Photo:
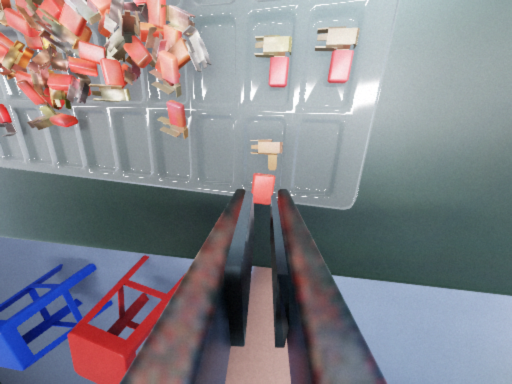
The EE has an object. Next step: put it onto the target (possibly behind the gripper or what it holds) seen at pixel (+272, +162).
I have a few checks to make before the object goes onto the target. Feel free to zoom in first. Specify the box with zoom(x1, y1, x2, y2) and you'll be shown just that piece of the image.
zoom(210, 130, 310, 230)
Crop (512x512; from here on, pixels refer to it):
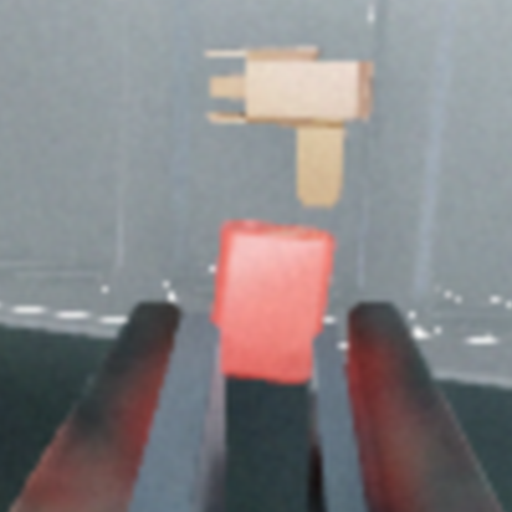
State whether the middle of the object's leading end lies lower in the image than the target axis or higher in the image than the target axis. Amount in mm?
lower, 5.8 mm
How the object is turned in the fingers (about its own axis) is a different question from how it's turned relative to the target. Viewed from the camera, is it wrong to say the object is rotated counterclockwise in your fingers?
Yes
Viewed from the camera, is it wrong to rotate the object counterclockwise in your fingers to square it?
No
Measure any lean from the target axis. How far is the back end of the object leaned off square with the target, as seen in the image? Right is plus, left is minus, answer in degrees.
10°
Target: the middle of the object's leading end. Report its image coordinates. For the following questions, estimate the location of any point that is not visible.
(269, 292)
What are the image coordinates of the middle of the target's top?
(318, 166)
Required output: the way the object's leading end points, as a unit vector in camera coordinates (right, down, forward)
[0.05, -0.32, 0.94]
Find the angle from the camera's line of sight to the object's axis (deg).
17°
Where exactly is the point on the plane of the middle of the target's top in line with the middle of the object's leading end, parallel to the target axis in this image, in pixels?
(317, 225)
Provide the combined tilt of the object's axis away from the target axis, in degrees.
10°
